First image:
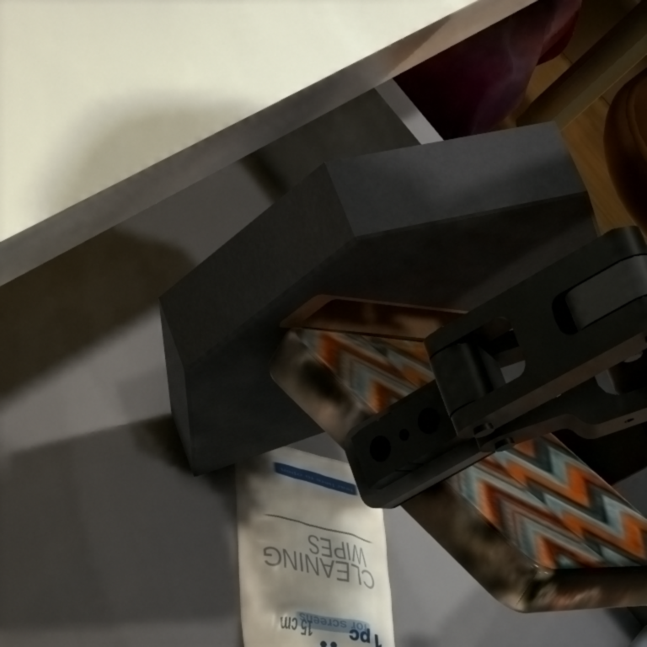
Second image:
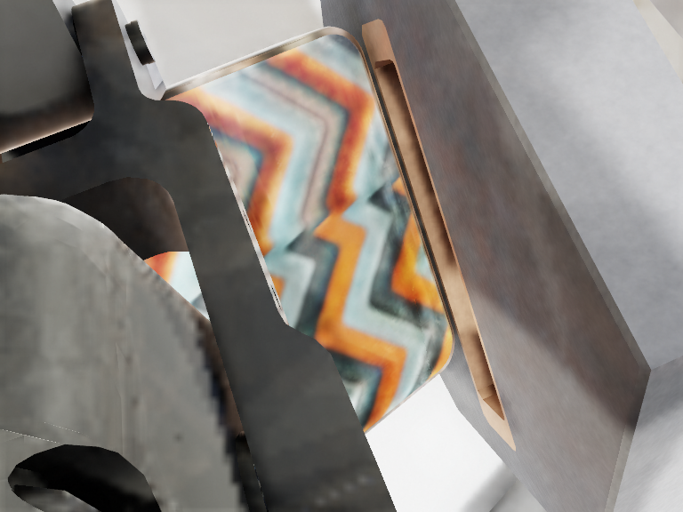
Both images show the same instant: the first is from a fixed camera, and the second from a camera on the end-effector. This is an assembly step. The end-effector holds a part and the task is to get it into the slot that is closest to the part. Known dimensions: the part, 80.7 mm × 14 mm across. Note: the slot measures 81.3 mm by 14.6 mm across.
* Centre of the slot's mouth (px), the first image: (409, 322)
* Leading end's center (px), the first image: (359, 353)
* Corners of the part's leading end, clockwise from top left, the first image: (286, 323), (447, 342), (424, 380), (261, 365)
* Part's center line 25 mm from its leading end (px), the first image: (414, 405)
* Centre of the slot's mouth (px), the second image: (441, 248)
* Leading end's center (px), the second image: (393, 200)
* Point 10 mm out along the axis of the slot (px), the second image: (398, 266)
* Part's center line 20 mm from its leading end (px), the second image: (327, 240)
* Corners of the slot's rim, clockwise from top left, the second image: (372, 62), (392, 58), (506, 423), (479, 395)
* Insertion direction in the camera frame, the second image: [0.92, -0.37, 0.12]
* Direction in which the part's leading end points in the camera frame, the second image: [0.73, -0.46, 0.51]
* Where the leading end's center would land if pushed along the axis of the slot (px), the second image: (407, 194)
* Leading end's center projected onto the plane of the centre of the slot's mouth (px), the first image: (354, 342)

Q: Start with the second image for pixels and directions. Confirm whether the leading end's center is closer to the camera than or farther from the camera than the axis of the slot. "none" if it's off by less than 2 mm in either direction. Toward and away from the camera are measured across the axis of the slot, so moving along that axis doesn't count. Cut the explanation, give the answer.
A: Farther

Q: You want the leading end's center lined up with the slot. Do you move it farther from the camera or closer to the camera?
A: Closer

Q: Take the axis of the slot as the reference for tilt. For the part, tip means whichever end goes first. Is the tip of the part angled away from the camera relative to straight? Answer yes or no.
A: yes

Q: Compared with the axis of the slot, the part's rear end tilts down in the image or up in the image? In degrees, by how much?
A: 9° down

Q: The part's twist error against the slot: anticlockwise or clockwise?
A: The twist error is clockwise.

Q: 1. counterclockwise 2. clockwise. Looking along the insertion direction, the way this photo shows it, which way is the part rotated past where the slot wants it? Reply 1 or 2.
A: 2
